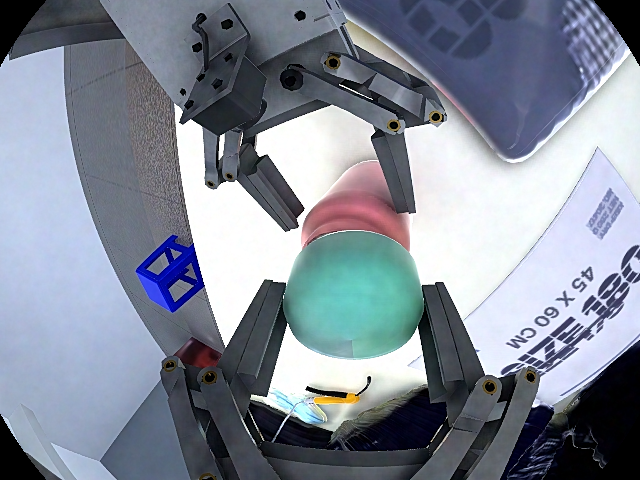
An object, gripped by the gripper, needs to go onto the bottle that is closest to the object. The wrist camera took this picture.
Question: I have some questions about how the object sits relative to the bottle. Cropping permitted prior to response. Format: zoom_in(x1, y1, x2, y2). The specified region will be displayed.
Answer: zoom_in(250, 180, 440, 370)
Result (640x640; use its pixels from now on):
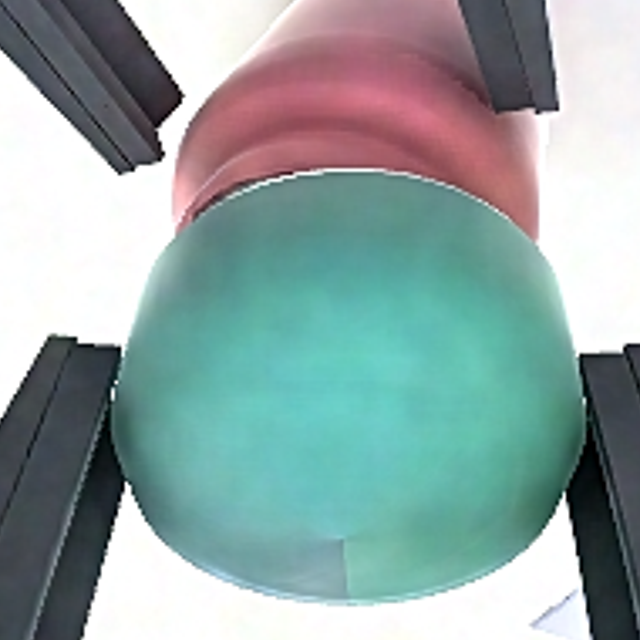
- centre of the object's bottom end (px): [350, 340]
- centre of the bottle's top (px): [314, 296]
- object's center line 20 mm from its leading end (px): [347, 427]
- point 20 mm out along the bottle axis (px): [281, 369]
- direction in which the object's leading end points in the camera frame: [0.13, -0.55, 0.83]
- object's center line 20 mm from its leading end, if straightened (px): [319, 422]
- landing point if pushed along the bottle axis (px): [363, 305]

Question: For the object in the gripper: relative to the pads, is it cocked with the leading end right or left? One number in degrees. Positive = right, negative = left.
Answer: 0

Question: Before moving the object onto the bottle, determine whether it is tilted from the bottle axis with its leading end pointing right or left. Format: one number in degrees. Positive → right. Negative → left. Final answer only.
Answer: -13

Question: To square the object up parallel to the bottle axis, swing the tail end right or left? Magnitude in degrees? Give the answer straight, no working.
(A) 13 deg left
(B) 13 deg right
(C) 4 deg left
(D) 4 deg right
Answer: A

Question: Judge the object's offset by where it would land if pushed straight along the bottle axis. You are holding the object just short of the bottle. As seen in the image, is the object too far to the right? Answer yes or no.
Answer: Yes

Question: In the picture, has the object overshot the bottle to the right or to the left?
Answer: It has overshot to the right.
